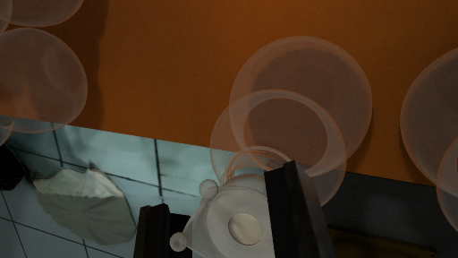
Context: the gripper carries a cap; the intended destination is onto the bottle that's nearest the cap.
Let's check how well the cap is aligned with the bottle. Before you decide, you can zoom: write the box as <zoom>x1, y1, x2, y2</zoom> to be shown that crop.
<zoom>180, 100, 330, 250</zoom>
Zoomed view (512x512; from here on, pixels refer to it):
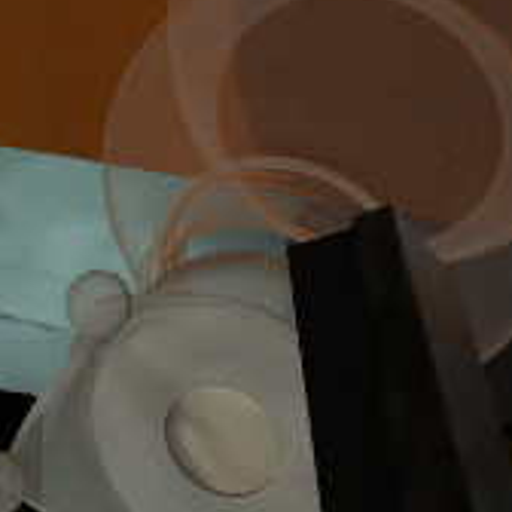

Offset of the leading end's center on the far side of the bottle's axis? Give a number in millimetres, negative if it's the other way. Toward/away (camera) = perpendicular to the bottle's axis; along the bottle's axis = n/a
2

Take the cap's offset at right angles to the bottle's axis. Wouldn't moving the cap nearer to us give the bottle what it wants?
Yes

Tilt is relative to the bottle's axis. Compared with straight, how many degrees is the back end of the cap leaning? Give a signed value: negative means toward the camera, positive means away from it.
-14°

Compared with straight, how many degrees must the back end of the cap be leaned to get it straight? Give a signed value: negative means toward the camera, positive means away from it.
+14°

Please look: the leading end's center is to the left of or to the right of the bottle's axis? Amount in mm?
Right, 3 mm

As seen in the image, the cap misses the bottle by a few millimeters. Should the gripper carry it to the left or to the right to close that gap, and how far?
To the left, 3 mm

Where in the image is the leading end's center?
x=255, y=388

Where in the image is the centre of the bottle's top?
x=258, y=331

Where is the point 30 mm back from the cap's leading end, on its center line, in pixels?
x=180, y=506

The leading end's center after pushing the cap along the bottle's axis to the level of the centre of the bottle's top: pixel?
x=272, y=350
